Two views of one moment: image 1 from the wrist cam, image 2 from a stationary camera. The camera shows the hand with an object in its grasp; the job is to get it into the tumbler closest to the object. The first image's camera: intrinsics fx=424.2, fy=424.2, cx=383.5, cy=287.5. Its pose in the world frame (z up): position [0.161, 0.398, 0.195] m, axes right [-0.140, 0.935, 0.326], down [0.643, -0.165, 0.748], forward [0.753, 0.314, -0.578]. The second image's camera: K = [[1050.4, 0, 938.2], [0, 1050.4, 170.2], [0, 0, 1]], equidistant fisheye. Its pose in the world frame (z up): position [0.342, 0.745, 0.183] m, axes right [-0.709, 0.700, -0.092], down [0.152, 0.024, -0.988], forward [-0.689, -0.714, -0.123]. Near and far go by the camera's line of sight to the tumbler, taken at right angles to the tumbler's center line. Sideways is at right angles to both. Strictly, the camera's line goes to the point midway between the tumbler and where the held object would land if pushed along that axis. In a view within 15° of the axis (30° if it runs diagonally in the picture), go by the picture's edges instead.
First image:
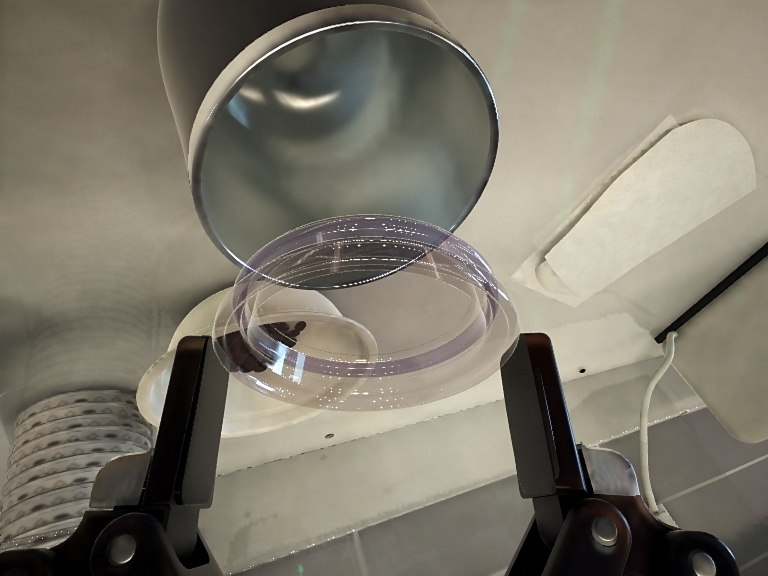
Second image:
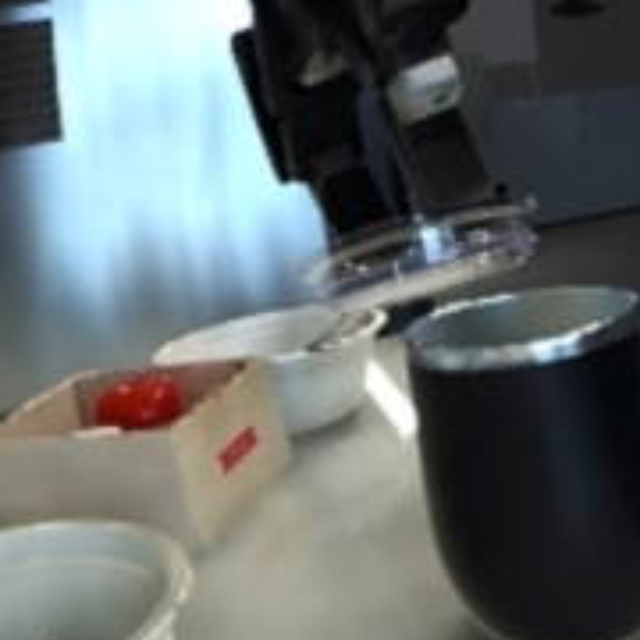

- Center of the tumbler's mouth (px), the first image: [359, 190]
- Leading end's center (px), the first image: [367, 302]
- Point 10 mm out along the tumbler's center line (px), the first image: [371, 215]
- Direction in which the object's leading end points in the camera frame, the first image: [-0.05, -0.80, 0.60]
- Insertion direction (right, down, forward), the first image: [-0.33, -0.75, 0.58]
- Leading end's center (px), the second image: [431, 287]
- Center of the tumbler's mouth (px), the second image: [521, 315]
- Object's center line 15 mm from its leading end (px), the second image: [417, 240]
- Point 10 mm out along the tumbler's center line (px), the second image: [516, 284]
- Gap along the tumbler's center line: 15 mm
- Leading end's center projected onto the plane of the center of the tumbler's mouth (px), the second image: [439, 334]
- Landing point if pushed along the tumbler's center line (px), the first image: [352, 265]
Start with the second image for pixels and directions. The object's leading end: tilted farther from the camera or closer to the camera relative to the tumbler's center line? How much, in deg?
Closer, 14.4°
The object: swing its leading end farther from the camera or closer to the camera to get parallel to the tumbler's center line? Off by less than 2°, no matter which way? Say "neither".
Farther
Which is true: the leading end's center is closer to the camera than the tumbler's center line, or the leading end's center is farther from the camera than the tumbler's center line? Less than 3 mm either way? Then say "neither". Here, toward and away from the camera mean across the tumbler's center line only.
Closer
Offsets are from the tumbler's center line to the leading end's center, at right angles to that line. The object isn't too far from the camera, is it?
No, it isn't.
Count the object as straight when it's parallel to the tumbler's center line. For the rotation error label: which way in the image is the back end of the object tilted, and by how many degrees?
Left, 7.5°
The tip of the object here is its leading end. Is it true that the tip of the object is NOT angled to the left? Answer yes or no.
yes
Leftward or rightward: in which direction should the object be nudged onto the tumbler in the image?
Rightward
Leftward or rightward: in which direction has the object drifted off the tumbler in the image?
Leftward
